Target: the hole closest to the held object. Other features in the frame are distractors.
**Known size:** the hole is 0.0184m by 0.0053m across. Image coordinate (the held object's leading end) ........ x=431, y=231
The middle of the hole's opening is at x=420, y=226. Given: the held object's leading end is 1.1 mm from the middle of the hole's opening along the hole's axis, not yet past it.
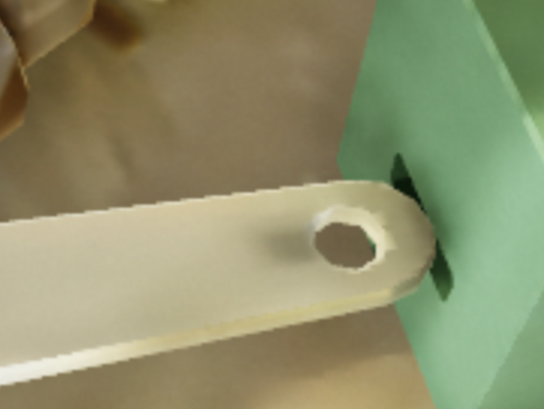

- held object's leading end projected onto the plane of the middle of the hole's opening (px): x=440, y=229
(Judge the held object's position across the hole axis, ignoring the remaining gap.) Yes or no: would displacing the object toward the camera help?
No
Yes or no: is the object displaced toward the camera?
Yes
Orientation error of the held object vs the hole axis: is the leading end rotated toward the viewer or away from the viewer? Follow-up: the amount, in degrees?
1 degree toward
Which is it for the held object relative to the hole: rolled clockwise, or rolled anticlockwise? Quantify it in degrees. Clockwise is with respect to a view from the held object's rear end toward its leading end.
1 degree clockwise
